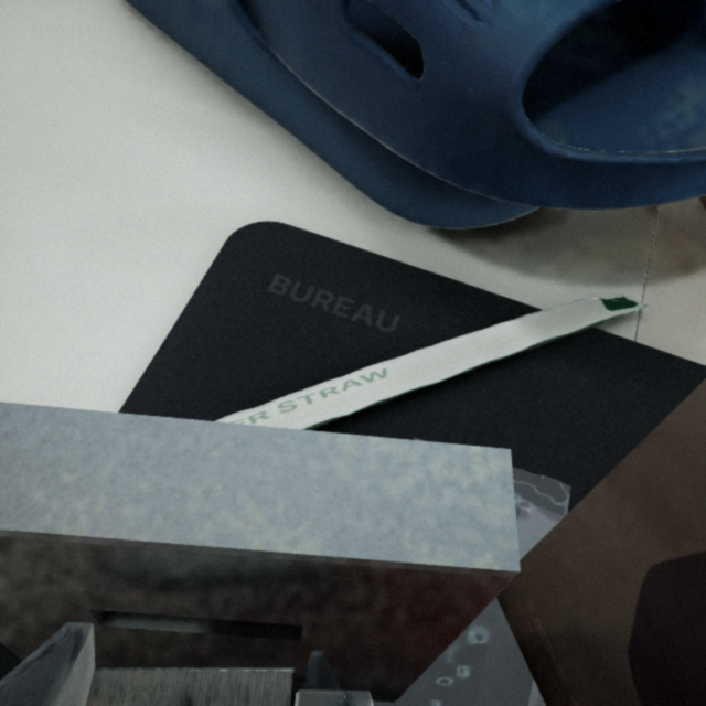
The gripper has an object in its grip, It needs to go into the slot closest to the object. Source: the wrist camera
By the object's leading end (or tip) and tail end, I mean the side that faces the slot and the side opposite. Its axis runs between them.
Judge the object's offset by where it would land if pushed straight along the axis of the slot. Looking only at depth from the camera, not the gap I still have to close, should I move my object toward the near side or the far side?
Toward the far side.
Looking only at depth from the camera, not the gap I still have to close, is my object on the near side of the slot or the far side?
It's on the near side.
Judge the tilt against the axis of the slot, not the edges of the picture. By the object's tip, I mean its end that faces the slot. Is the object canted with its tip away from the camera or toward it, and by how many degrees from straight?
Tip away from the camera, 2°
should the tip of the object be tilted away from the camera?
no
